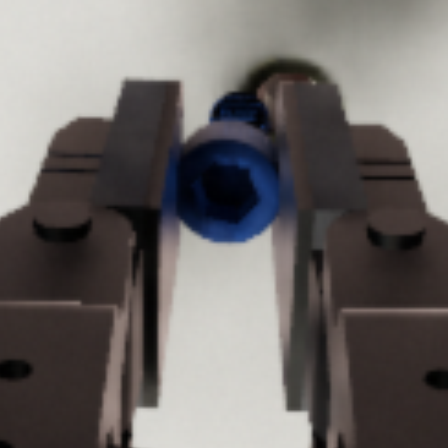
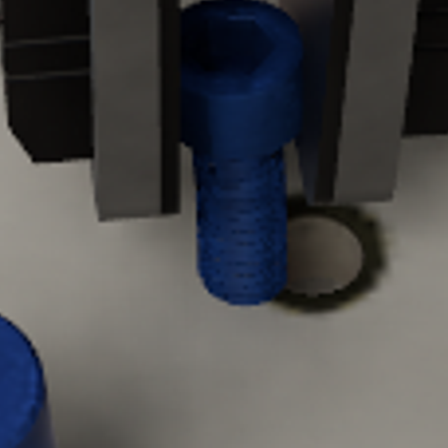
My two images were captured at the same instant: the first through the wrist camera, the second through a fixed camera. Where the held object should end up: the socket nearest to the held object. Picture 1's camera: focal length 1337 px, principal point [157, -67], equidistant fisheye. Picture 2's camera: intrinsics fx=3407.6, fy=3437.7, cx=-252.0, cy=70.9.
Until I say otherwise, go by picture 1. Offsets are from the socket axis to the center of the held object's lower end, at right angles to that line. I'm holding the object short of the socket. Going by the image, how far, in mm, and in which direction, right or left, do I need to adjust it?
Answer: 6.1 mm, right

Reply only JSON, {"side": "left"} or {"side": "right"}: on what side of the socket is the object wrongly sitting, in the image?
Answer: {"side": "left"}

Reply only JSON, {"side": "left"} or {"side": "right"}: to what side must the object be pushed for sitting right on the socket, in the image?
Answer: {"side": "right"}

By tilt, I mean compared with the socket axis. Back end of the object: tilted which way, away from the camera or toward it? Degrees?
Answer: Toward the camera, 7.0°

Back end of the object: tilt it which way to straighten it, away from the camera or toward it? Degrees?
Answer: Away from the camera, 7.0°

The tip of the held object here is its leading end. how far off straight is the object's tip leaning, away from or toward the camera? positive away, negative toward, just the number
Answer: +7.0°

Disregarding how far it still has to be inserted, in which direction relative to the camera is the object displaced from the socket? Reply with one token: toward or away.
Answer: away

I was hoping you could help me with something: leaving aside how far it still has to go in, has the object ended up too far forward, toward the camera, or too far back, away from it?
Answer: back

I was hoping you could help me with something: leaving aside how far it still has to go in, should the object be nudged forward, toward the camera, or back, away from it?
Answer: forward
